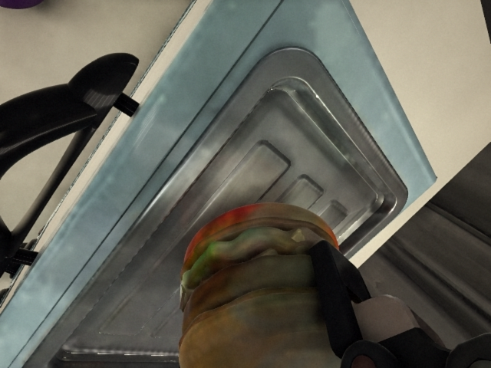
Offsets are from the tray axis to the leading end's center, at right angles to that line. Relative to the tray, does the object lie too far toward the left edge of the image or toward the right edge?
It lies too far toward the right edge.
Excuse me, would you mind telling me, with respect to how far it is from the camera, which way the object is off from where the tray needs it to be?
Too near the camera
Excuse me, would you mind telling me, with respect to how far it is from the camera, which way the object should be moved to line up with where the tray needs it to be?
Farther from the camera
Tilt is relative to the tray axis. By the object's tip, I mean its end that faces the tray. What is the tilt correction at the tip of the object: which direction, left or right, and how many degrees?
Left, 13°
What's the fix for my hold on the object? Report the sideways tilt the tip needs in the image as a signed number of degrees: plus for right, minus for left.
-13°
